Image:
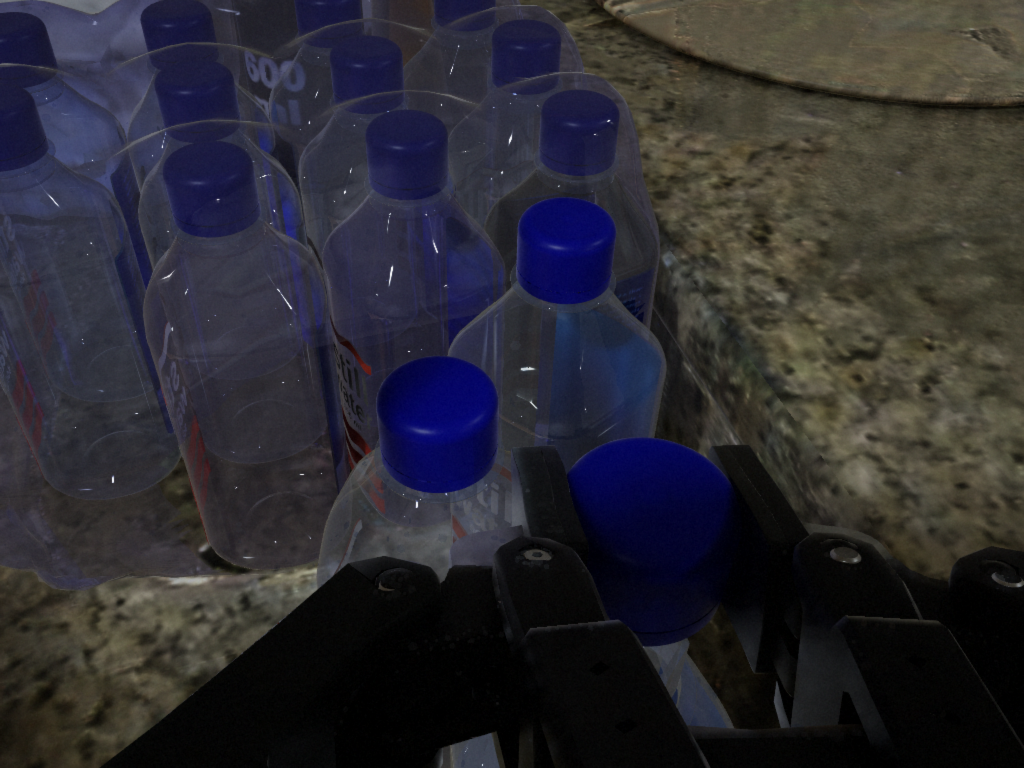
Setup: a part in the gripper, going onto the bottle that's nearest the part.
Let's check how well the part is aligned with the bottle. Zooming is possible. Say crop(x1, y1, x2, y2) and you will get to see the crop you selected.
crop(380, 358, 790, 768)
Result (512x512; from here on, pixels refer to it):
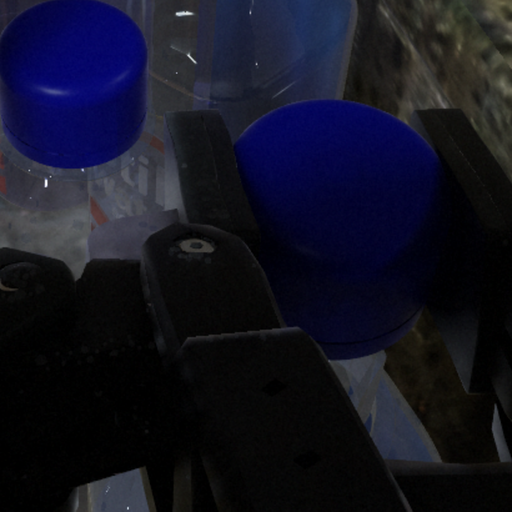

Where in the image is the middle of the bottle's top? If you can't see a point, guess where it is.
(307, 341)

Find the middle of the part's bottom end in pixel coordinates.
(320, 267)

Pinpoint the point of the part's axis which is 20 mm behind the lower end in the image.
(340, 173)

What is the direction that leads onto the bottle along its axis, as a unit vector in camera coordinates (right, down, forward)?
[-0.03, 0.73, 0.68]

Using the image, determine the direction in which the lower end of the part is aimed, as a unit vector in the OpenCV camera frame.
[-0.03, 0.73, 0.68]

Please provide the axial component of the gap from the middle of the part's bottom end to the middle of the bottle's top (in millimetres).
23.2 mm

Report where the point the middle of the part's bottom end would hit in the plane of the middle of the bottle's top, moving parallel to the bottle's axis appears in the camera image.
(303, 360)

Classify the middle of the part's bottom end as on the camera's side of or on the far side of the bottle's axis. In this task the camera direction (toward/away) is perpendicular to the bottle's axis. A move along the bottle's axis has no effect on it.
camera's side

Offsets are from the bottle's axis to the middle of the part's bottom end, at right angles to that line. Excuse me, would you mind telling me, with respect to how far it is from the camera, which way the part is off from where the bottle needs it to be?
Too near the camera

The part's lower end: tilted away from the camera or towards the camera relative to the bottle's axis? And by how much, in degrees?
0°
